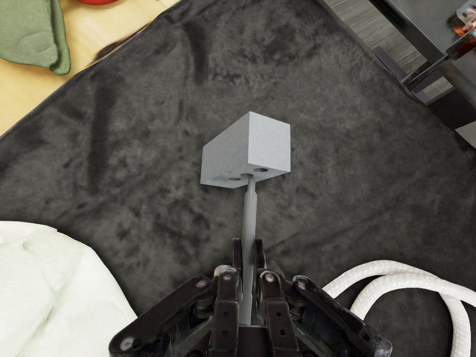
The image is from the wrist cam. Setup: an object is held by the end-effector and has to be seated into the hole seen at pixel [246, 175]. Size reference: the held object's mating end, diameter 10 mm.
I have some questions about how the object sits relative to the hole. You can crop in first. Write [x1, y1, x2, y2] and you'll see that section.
[200, 140, 300, 240]
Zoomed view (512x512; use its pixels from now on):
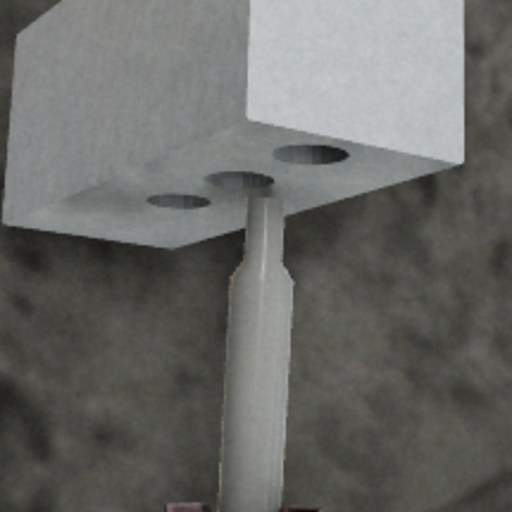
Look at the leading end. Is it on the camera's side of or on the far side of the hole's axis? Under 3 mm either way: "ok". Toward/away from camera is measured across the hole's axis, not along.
far side
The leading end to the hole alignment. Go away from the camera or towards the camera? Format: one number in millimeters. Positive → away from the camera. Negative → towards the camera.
-6
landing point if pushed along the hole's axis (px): [266, 189]
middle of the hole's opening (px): [238, 180]
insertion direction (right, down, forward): [0.04, -0.97, 0.23]
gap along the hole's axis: 1 mm
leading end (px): [266, 197]
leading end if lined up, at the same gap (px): [238, 188]
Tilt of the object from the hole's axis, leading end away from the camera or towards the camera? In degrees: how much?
13° towards
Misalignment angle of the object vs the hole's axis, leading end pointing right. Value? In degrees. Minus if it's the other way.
+1
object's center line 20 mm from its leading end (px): [259, 323]
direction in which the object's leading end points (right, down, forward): [0.06, -1.00, -0.01]
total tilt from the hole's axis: 14°
